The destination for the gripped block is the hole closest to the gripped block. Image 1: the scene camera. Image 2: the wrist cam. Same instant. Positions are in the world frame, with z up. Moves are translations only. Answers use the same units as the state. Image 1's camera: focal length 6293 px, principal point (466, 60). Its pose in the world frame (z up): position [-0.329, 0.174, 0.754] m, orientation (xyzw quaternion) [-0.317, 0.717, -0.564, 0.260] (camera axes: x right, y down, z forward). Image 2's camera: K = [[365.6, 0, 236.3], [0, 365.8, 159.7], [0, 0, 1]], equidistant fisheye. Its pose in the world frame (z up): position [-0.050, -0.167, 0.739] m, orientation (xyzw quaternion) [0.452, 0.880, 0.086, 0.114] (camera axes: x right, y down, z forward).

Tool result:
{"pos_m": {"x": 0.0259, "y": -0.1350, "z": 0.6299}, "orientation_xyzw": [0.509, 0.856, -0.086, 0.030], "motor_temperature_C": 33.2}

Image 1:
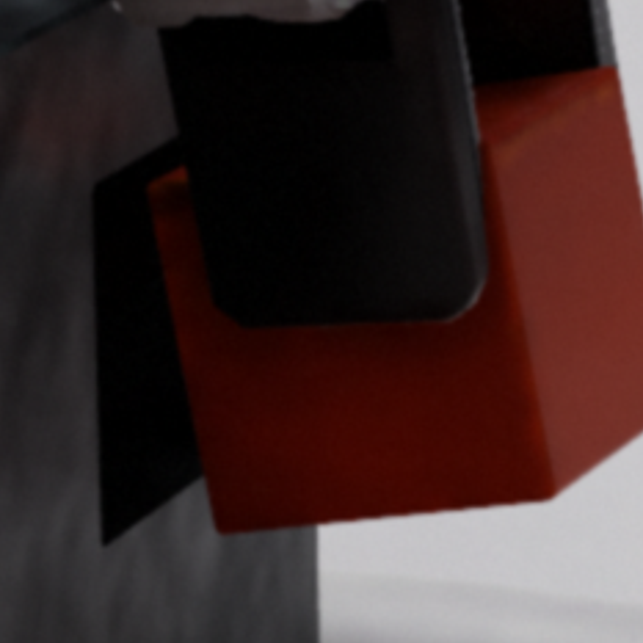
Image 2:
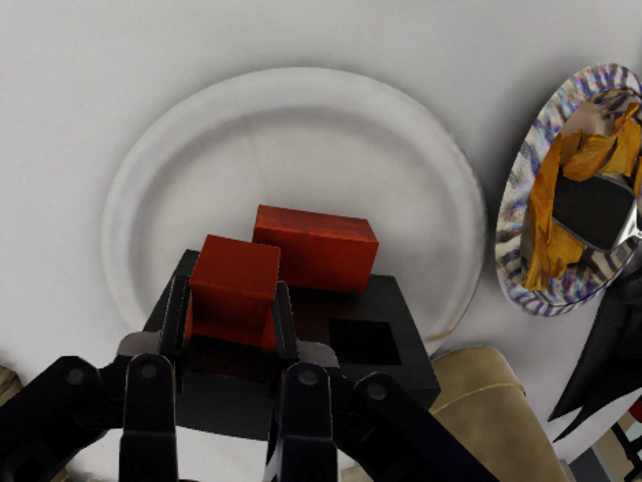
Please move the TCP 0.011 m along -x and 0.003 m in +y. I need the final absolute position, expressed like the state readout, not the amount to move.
{"x": 0.0149, "y": -0.1320, "z": 0.6299}
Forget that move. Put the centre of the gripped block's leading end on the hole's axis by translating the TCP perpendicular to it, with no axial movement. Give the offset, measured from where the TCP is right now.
{"x": 0.0009, "y": -0.0017, "z": -0.0014}
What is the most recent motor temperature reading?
33.2 C
